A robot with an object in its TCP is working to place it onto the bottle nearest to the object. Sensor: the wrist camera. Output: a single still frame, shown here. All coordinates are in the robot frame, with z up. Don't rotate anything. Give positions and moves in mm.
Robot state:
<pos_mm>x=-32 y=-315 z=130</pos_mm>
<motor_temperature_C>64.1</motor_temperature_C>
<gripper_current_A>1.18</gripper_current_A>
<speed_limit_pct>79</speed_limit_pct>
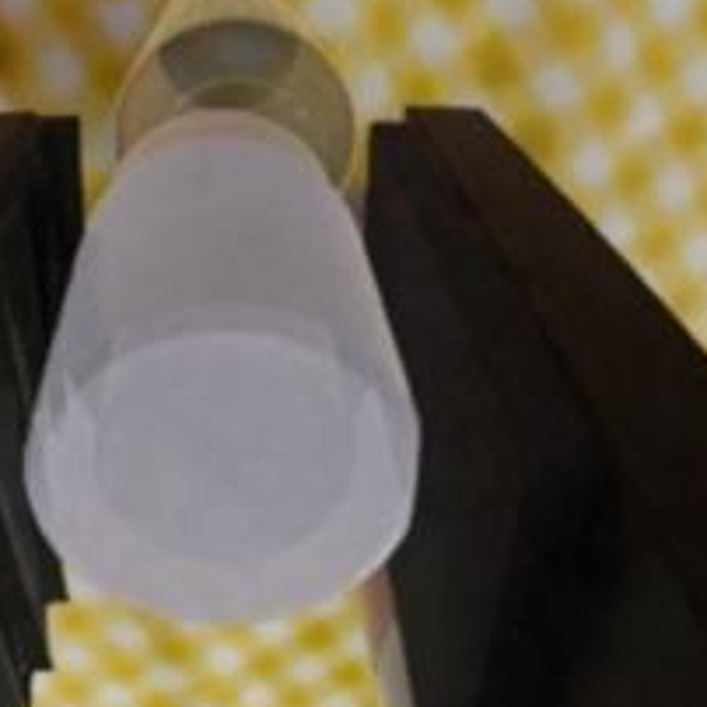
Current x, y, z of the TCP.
x=-32 y=-315 z=130
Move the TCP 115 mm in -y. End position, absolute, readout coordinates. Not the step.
x=-32 y=-430 z=130
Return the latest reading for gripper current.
1.18 A
